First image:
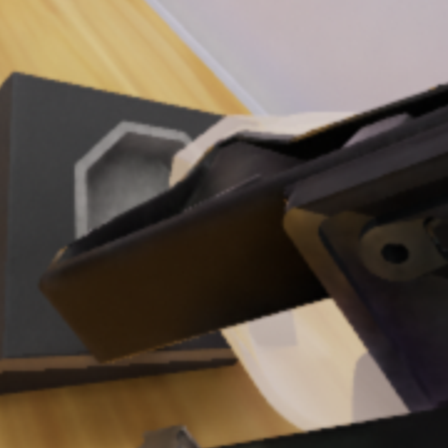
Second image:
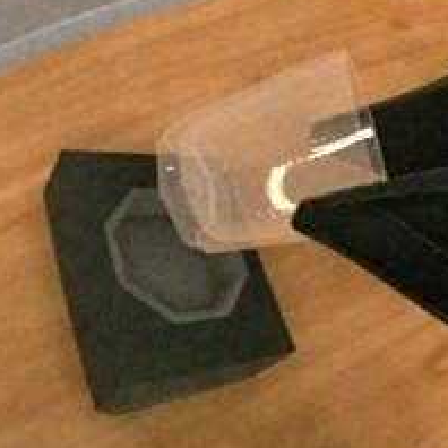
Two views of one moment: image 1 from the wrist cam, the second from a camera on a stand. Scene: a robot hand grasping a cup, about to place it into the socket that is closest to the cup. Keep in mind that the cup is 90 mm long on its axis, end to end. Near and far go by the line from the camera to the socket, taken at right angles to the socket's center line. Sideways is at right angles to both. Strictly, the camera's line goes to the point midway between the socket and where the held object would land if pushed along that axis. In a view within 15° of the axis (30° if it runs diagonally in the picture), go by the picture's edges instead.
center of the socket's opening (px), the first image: (162, 213)
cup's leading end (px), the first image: (242, 199)
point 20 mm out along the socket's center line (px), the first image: (191, 198)
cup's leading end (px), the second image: (189, 187)
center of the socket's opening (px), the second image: (179, 250)
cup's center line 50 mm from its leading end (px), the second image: (286, 160)
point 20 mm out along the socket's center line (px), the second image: (197, 229)
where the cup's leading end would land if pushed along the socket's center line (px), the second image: (168, 215)
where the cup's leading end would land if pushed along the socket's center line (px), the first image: (204, 218)
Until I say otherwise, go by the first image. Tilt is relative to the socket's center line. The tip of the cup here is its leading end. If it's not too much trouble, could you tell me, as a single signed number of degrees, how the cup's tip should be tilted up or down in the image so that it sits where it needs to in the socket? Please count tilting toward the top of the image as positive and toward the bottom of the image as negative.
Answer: -21°
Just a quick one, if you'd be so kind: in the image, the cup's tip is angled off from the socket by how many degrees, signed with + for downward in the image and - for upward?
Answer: -21°
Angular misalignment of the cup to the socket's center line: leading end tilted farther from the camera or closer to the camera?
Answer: farther
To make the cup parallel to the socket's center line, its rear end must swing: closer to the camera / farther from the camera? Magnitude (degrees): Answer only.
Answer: farther, 28°
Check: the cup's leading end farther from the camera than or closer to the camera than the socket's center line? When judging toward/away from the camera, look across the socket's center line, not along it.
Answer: farther
